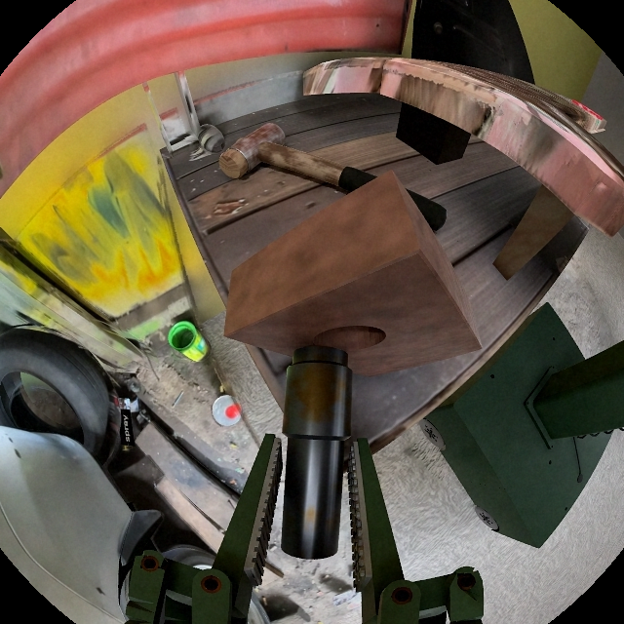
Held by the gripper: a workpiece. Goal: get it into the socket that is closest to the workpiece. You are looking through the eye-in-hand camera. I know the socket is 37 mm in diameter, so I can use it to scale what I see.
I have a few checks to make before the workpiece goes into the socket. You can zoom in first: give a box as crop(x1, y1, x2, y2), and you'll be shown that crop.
crop(130, 220, 490, 580)
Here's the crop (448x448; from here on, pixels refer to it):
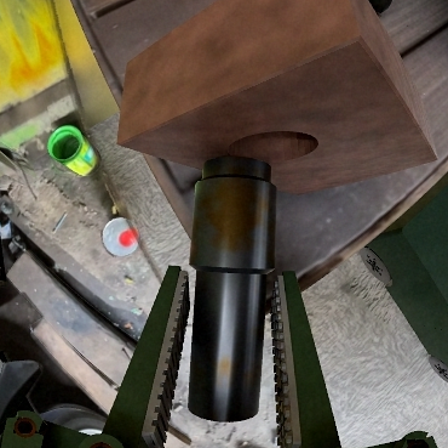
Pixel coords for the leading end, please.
(237, 163)
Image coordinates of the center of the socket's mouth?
(273, 148)
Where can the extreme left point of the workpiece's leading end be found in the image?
(205, 162)
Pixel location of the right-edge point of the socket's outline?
(317, 145)
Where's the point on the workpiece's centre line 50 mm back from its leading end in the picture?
(231, 282)
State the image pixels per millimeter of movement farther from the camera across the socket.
0.8
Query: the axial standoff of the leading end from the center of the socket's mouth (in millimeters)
2.6 mm
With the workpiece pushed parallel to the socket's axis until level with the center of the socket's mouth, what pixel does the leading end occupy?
(237, 157)
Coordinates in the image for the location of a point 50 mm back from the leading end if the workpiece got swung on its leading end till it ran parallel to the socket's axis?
(241, 282)
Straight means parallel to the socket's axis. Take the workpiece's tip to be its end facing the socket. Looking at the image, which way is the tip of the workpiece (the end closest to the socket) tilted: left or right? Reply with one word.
right
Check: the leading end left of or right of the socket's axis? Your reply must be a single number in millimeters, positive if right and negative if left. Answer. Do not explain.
-15.2
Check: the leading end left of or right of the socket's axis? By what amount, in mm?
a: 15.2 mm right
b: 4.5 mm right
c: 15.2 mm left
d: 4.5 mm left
c
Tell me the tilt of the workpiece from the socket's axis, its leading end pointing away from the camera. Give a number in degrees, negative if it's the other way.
+0.8
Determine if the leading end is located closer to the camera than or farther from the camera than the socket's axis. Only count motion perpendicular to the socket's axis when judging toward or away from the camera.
Farther
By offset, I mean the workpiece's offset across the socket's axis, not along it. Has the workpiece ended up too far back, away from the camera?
Yes
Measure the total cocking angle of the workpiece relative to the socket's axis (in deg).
4.7°
